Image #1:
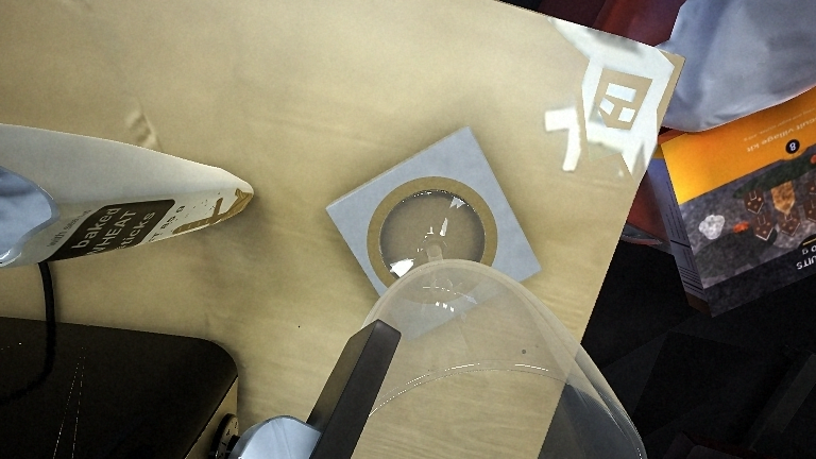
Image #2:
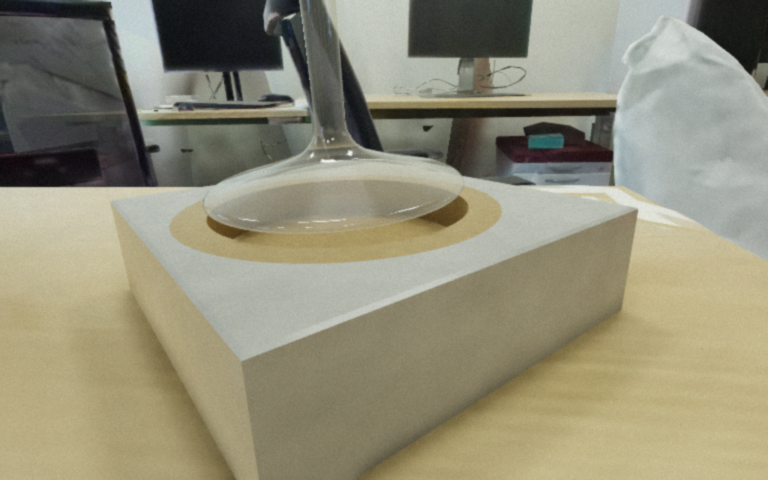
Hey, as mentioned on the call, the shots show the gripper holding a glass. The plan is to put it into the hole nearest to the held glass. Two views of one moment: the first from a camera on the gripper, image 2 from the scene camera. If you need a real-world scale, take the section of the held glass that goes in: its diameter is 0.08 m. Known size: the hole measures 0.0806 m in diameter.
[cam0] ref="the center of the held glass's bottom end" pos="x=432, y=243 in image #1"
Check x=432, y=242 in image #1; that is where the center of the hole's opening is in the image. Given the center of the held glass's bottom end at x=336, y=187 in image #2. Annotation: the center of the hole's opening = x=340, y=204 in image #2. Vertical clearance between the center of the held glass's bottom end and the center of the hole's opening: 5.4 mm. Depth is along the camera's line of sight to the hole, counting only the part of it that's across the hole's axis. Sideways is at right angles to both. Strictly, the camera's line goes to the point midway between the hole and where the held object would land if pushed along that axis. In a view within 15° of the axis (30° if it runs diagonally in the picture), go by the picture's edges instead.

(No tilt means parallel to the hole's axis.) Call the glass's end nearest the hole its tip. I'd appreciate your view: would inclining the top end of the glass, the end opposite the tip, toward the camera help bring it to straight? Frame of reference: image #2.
No
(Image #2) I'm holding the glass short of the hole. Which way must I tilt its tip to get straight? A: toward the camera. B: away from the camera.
A
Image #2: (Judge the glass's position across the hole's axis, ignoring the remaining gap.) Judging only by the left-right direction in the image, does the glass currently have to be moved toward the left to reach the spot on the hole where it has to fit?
No
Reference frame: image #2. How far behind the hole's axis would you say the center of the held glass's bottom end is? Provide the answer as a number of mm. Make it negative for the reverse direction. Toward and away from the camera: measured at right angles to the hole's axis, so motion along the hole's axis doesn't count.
1.0
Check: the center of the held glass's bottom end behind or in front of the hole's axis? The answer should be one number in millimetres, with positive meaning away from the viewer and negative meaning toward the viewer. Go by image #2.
1.0
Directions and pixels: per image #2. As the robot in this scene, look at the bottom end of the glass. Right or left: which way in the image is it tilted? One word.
right
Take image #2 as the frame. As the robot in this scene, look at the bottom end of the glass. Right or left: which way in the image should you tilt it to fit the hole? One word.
left
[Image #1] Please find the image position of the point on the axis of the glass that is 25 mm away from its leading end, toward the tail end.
x=434, y=254
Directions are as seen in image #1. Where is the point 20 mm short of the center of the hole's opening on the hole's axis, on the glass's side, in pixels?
x=435, y=249
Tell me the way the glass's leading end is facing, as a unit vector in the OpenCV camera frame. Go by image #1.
[0.00, -0.27, 0.96]
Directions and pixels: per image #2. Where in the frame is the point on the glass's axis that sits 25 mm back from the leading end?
x=328, y=106
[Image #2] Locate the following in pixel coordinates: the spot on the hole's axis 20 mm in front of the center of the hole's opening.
x=336, y=141
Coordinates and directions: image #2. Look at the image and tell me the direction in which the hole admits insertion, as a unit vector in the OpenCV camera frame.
[0.02, 0.95, 0.33]
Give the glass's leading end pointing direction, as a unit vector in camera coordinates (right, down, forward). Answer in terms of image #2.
[0.06, 0.92, 0.39]
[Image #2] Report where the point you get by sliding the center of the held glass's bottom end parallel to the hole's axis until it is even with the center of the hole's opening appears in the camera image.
x=337, y=204
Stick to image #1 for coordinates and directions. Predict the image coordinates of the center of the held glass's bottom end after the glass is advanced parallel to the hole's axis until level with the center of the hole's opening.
x=431, y=241
